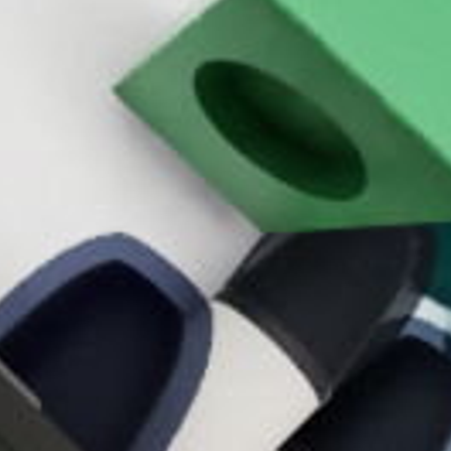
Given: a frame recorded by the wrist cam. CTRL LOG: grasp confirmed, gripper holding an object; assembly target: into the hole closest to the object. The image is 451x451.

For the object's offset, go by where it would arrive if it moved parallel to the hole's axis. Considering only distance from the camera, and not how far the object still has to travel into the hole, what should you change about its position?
Move it closer to the camera
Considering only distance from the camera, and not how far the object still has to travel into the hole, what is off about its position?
It is too far from the camera
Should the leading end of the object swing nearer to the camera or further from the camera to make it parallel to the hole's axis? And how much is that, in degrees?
nearer, 1 degree
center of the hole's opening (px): x=274, y=132
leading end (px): x=165, y=270
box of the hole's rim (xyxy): [192, 59, 367, 201]
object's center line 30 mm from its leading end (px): x=67, y=388
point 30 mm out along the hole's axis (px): x=182, y=242
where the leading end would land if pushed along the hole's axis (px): x=268, y=146
